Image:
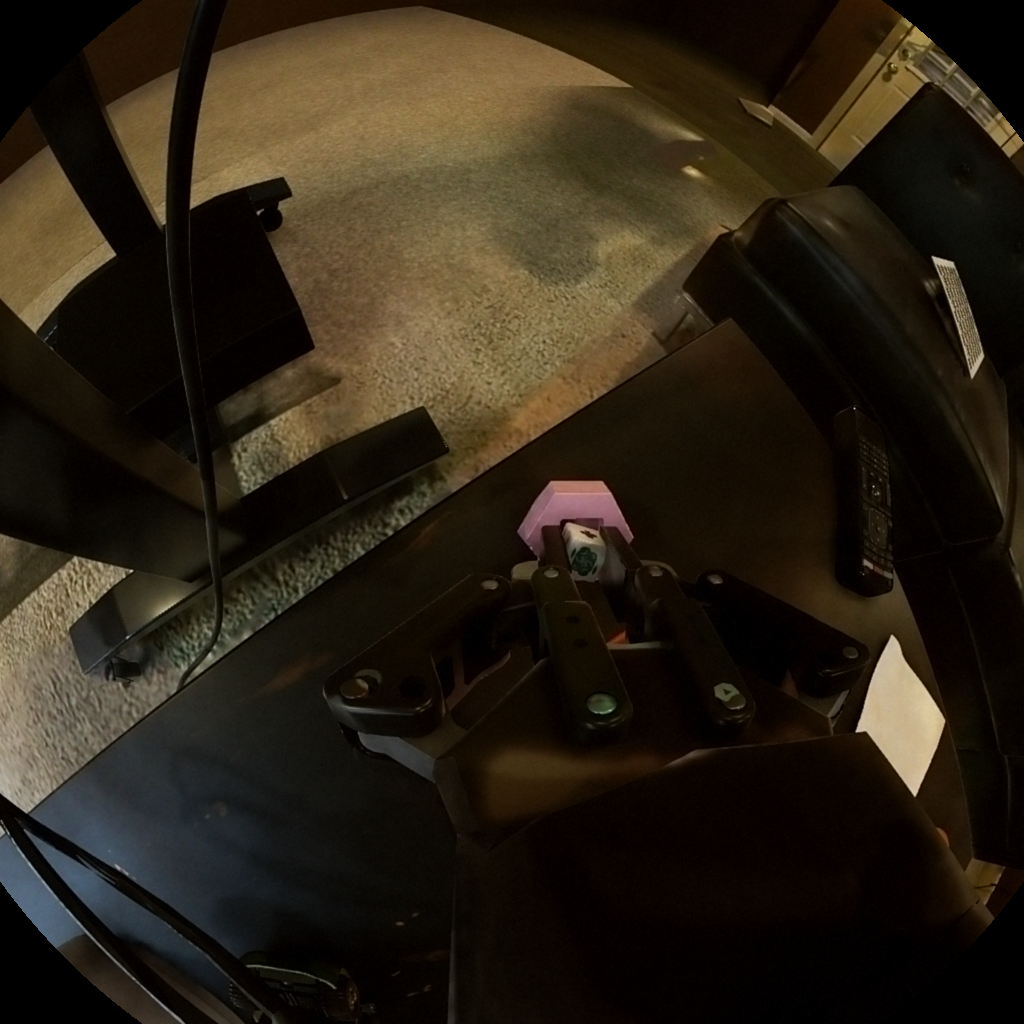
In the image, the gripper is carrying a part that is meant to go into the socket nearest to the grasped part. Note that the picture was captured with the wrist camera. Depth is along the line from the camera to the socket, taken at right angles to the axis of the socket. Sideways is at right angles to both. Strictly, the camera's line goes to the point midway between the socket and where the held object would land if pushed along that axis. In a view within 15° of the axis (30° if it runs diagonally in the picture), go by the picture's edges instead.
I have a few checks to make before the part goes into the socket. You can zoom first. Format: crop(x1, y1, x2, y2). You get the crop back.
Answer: crop(540, 470, 640, 570)
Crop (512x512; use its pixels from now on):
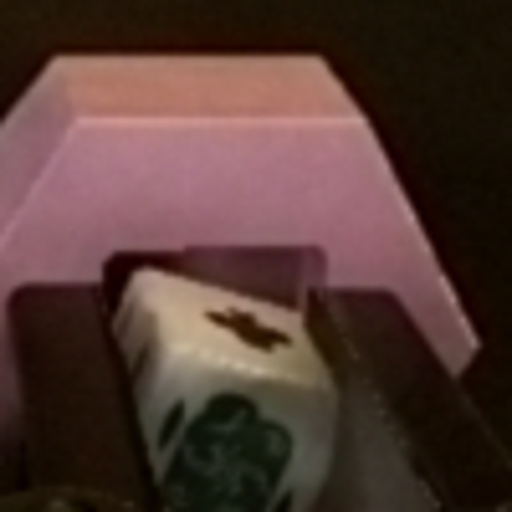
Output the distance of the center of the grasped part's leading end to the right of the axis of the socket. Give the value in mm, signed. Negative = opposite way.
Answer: -2.0
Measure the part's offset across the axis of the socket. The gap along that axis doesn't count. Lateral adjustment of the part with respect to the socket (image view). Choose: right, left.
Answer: Right
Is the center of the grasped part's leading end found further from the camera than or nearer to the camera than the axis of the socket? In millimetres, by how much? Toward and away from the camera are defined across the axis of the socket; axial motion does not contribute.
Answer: Further, 0.3 mm
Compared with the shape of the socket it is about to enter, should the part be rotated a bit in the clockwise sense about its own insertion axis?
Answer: No
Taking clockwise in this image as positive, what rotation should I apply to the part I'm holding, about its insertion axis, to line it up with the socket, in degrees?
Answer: -19°
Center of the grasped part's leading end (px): [191, 376]
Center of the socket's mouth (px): [209, 354]
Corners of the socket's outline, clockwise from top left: [101, 246], [329, 244], [312, 455], [92, 460]
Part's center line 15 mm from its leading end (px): [220, 462]
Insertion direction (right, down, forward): [-0.01, -0.34, 0.94]
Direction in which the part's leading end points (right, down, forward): [-0.01, -0.36, 0.93]
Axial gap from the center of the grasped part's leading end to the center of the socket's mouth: 2.0 mm
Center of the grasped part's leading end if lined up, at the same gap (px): [213, 364]
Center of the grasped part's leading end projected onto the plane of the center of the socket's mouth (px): [187, 366]
